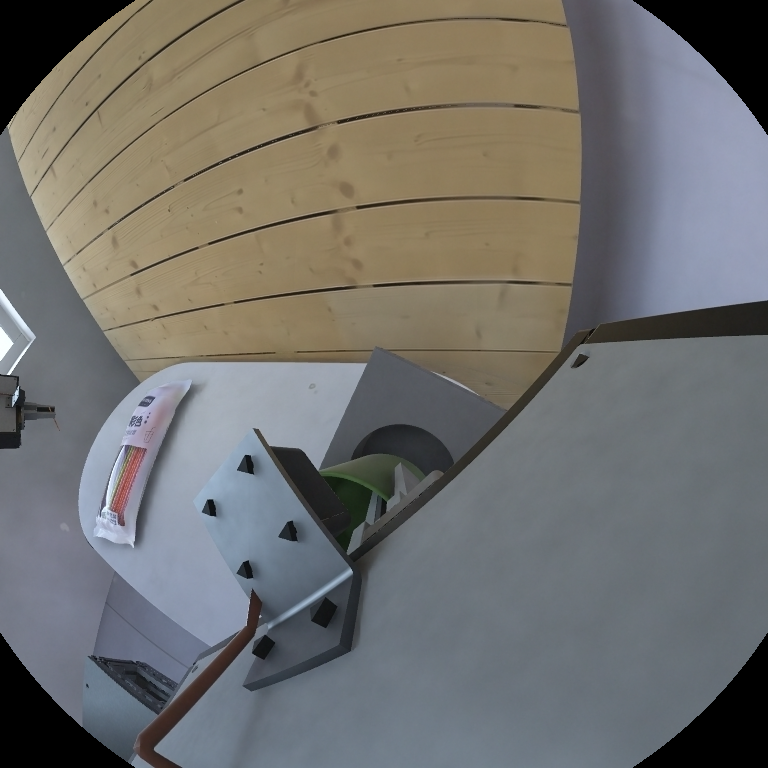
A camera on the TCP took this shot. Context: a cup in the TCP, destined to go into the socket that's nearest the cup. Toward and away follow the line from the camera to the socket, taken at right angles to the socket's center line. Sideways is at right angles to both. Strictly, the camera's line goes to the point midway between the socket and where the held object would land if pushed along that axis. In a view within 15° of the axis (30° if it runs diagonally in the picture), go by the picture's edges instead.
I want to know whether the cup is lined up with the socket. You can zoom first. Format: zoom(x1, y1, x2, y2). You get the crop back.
zoom(240, 360, 530, 650)
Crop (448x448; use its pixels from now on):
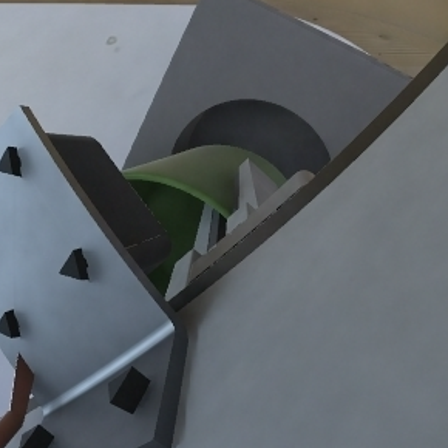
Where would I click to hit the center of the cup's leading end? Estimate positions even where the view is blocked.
[220, 225]
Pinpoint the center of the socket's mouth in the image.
[248, 182]
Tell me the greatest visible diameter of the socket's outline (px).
168 px
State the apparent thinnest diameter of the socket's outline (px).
156 px
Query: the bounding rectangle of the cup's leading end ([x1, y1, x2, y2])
[143, 144, 303, 300]
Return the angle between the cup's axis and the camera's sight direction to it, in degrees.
21°
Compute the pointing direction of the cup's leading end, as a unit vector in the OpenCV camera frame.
[0.24, 0.12, 0.96]
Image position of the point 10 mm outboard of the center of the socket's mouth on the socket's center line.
[244, 189]
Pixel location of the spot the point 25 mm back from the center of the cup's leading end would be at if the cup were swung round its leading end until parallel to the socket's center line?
[204, 248]
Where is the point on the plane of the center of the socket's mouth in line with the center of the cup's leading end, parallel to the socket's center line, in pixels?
[224, 219]
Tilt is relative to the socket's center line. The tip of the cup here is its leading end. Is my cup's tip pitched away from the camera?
Yes.
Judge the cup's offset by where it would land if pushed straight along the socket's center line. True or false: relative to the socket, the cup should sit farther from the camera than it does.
False
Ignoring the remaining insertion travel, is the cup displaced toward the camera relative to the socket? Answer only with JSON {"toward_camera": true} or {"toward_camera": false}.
{"toward_camera": false}
